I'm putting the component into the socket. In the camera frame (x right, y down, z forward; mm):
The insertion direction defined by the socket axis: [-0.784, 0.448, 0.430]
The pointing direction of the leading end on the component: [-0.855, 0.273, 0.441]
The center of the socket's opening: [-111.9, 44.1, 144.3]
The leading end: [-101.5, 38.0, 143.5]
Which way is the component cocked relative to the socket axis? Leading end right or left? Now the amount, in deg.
left, 8°

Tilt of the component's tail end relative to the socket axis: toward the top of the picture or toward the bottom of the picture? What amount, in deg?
down, 7°

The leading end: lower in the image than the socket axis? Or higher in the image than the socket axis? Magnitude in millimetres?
higher, 3.6 mm

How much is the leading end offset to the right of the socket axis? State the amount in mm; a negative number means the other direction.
2.6
